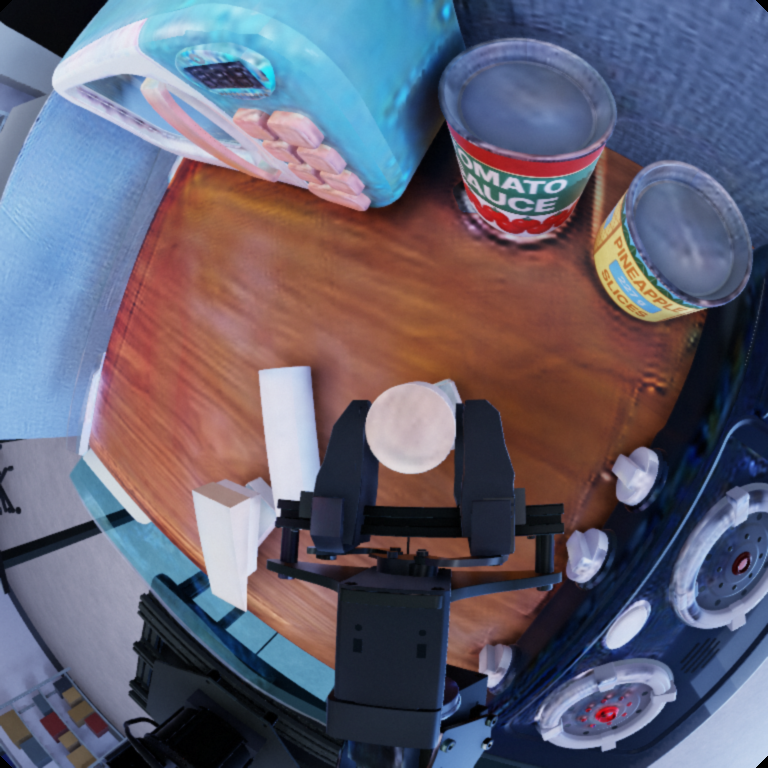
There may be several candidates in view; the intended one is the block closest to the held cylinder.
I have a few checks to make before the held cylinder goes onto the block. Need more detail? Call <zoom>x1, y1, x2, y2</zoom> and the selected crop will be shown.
<zoom>330, 310, 510, 490</zoom>
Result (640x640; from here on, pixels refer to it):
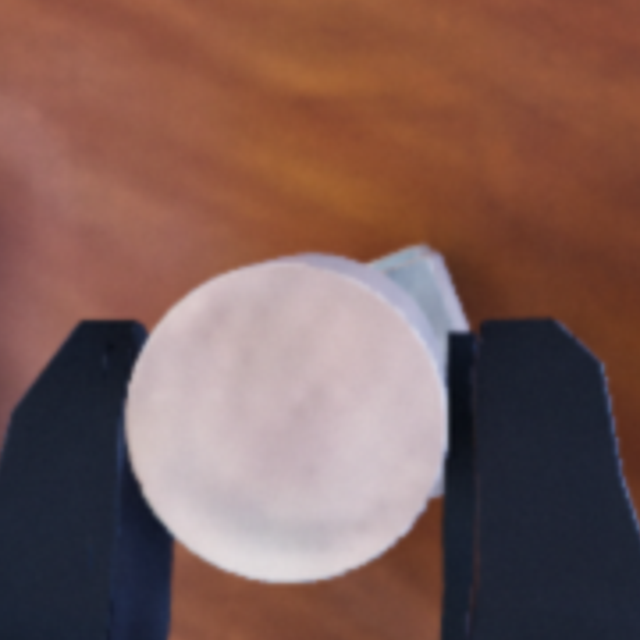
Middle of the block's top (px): (355, 404)
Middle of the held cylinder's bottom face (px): (313, 386)
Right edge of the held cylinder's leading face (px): (445, 388)
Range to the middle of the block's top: 16.7 cm
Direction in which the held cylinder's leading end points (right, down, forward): [0.18, -0.03, 0.98]
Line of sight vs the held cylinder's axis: 9 degrees
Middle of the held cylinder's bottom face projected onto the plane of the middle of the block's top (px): (341, 366)
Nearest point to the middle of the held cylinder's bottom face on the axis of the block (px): (329, 429)
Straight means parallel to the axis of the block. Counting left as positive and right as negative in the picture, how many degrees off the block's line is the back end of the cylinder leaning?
-6°
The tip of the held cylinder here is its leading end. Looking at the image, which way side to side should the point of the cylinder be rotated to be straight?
Right
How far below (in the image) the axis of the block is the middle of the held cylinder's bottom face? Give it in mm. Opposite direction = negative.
-4.9
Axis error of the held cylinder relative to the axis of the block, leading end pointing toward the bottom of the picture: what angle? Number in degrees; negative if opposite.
1
